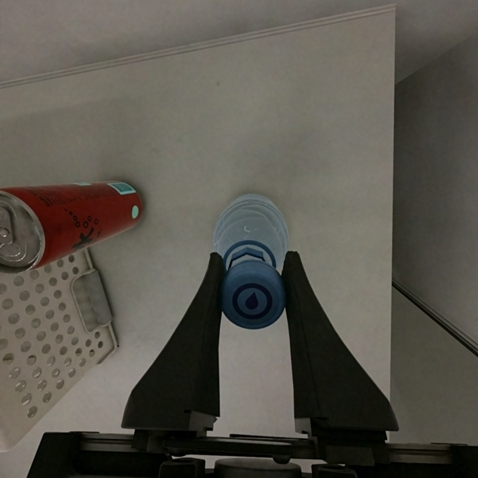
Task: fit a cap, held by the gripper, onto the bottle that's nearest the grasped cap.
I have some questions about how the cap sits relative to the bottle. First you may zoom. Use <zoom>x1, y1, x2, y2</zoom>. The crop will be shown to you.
<zoom>220, 220, 330, 330</zoom>
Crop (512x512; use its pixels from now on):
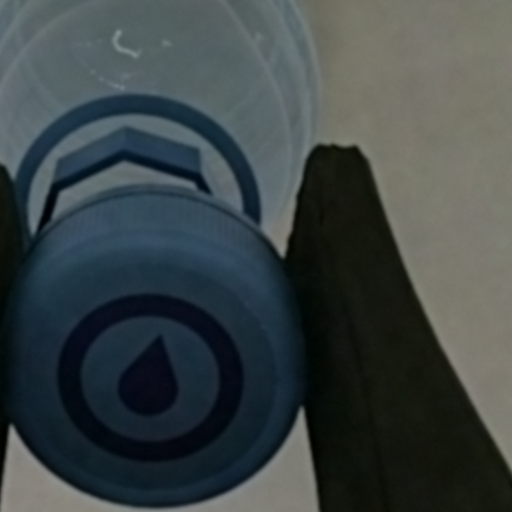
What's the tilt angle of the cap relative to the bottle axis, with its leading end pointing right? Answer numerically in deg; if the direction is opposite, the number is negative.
0.0
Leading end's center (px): [152, 318]
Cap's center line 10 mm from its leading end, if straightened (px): [150, 363]
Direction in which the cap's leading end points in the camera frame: [0.07, -0.25, 0.96]
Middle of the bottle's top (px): [131, 250]
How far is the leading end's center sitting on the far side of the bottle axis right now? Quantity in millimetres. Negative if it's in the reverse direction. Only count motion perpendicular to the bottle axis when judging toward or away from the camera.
1
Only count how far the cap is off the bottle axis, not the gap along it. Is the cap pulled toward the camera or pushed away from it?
pushed
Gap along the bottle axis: 15 mm
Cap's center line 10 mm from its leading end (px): [150, 363]
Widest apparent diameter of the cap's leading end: 289 px
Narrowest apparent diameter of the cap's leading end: 263 px
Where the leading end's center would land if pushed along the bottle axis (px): [154, 263]
